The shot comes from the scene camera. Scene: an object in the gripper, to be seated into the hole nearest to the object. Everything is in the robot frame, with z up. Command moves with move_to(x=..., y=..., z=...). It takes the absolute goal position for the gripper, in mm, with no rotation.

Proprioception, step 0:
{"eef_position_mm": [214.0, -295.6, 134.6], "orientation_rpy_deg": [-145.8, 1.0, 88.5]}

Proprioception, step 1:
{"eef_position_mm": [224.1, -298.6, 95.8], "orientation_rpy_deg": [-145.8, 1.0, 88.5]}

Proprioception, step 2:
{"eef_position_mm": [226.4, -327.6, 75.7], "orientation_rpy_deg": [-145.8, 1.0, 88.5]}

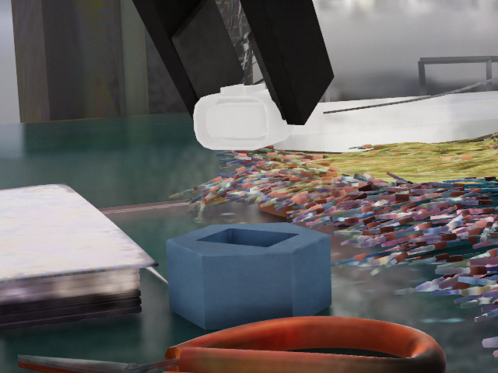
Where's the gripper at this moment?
[226.4, -327.6, 75.7]
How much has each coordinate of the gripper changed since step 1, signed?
[2.3, -29.0, -20.1]
